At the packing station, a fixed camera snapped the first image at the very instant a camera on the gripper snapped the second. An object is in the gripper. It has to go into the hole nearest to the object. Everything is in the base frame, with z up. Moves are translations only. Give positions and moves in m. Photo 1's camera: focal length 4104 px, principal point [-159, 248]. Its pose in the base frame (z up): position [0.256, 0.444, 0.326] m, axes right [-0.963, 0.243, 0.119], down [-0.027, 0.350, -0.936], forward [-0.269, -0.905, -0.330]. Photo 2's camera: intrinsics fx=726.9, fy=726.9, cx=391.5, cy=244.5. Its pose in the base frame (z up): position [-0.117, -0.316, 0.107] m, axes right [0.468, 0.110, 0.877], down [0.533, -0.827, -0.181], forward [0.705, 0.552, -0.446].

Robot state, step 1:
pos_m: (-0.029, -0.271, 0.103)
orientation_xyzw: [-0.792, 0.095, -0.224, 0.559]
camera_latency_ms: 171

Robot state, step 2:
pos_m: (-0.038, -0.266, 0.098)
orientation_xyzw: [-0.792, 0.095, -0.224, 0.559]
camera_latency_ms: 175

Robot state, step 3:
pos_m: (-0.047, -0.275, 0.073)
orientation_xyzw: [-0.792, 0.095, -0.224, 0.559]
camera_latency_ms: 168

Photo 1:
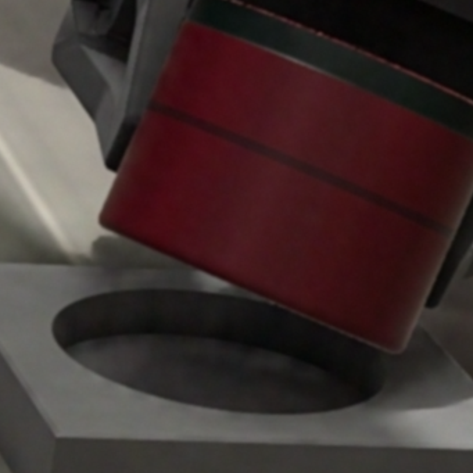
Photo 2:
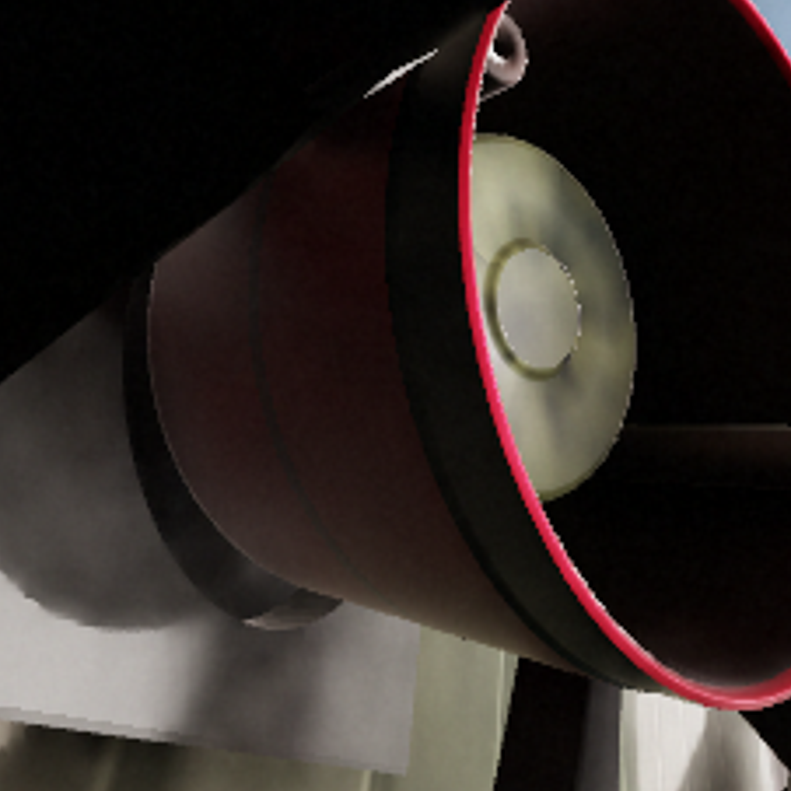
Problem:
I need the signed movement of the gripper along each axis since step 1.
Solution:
(-0.018, -0.004, -0.030)
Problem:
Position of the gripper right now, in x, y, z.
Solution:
(-0.047, -0.275, 0.073)
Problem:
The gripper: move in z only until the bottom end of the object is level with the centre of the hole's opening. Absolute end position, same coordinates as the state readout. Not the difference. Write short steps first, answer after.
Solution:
Now at (-0.047, -0.275, 0.073)
Move by (0.000, 0.000, -0.014)
x: -0.047 + 0.000 = -0.047
y: -0.275 + 0.000 = -0.275
z: 0.073 - 0.014 = 0.059
Answer: (-0.047, -0.275, 0.059)
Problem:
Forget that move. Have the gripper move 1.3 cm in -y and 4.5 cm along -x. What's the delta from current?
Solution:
(-0.045, -0.013, 0.000)
